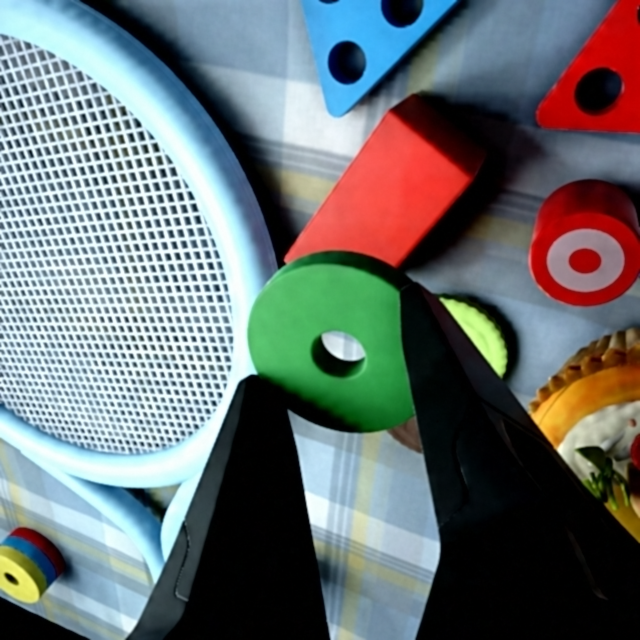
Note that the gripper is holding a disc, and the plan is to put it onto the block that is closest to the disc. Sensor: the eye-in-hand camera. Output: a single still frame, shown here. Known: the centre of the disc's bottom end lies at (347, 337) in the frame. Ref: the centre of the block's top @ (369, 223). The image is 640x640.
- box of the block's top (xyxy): [281, 106, 476, 319]
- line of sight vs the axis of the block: 26°
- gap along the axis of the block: 47.6 mm
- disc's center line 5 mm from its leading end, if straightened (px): (340, 348)
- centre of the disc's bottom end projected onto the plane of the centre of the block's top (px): (399, 258)
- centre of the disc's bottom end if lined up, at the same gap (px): (307, 294)
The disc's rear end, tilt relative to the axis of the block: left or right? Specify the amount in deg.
right, 4°
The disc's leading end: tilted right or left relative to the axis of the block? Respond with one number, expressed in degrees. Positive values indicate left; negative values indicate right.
4
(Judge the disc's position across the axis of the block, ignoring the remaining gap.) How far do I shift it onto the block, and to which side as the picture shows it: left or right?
9.7 mm to the left
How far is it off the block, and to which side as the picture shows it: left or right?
9.7 mm to the right
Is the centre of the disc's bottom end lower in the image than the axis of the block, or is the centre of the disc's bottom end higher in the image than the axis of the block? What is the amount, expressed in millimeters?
lower, 9.3 mm
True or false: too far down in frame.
True
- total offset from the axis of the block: 13.4 mm
